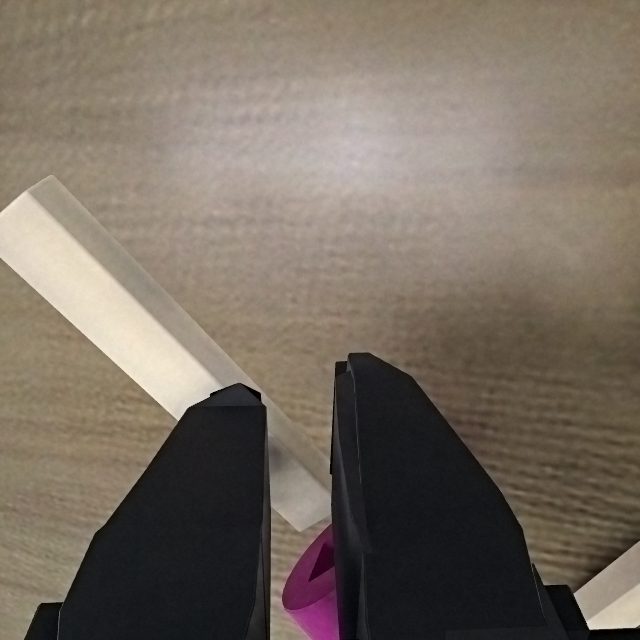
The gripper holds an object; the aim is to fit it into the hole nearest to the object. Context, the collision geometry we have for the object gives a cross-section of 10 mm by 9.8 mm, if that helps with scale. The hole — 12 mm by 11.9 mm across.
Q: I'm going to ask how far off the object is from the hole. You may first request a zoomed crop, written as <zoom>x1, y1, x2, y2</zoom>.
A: <zoom>210, 360, 430, 580</zoom>
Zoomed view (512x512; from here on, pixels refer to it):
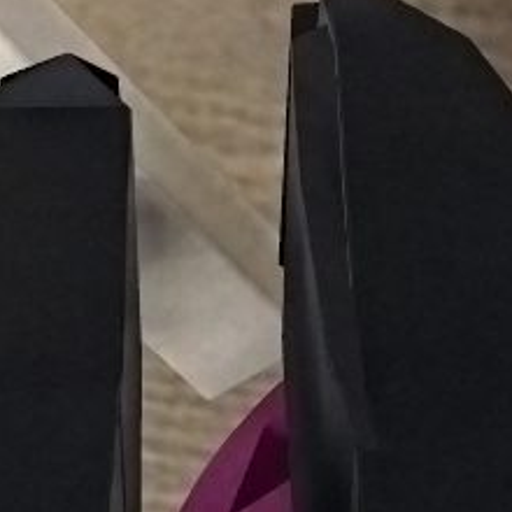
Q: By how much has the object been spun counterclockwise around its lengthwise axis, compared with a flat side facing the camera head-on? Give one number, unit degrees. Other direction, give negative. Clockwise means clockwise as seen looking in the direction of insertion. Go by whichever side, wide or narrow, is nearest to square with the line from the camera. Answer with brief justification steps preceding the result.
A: Across its leading end, its midline runs from (207, 356) to (307, 297)
Square to the camera, that would run from (213, 375) to (299, 279)
So it's rolled about 29° clockwise
Final answer: -29
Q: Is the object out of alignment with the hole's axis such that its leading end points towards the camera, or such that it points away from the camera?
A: away
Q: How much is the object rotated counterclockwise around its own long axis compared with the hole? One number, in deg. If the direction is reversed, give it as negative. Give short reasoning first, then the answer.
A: Across its leading end, its midline runs from (207, 356) to (307, 297)
Matched to the hole, that would run from (207, 351) to (307, 301)
So it's rolled about 6° counterclockwise
Final answer: 6
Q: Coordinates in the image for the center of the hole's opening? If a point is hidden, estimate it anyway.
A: (300, 434)
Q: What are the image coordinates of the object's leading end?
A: (256, 327)
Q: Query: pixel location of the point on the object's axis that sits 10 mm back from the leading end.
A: (178, 250)
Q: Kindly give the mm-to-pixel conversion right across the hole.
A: 13.2
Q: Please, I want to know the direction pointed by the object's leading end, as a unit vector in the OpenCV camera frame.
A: [0.59, 0.70, 0.39]
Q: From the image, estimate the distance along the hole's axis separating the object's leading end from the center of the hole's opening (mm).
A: 8.4
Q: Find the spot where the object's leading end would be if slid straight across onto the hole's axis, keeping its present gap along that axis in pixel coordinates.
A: (230, 354)
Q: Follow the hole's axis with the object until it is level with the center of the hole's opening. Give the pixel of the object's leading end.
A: (326, 406)
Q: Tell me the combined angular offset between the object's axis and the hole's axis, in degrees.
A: 22
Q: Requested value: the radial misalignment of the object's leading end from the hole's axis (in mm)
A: 2.9
